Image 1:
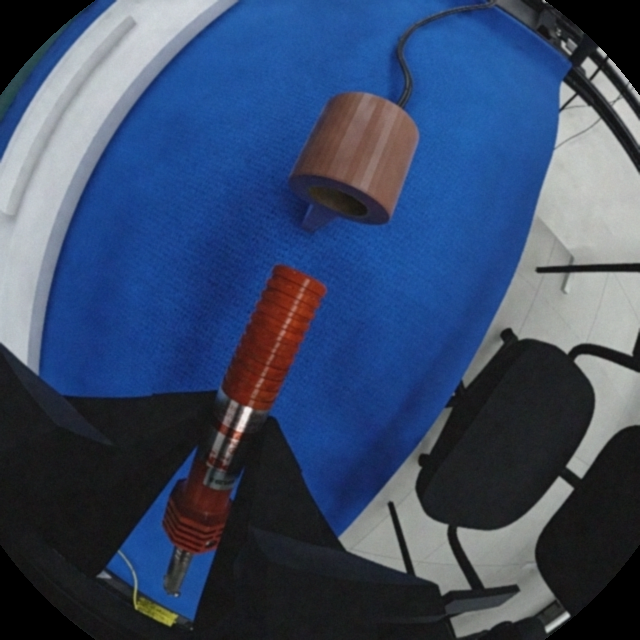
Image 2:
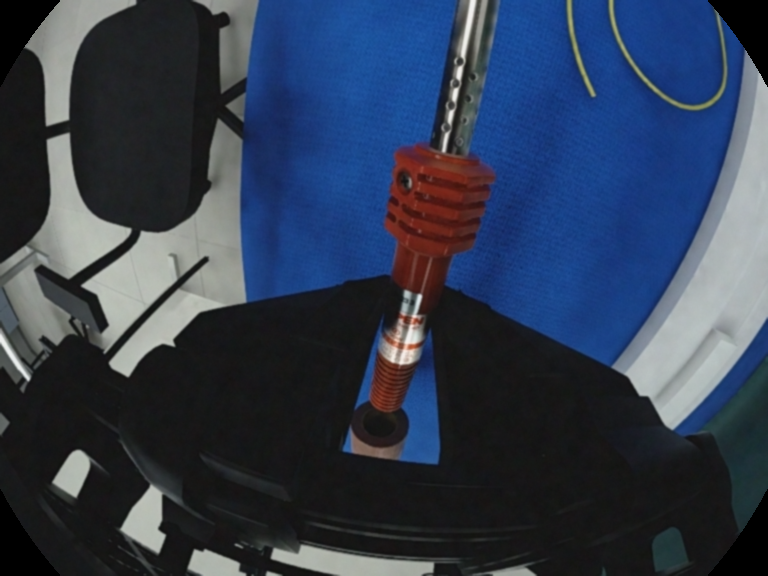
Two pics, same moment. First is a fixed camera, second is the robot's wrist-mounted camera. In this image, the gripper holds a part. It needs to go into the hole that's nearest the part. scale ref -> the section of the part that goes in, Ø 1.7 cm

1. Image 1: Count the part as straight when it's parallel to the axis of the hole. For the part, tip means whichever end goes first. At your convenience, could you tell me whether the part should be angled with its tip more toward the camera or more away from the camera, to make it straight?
Toward

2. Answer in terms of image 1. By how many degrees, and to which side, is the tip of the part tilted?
5° to the right

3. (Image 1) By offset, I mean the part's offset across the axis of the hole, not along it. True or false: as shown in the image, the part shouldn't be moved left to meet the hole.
True

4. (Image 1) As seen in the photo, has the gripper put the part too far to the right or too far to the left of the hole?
It has put it too far to the left.

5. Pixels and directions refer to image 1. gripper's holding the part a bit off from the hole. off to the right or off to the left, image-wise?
to the left
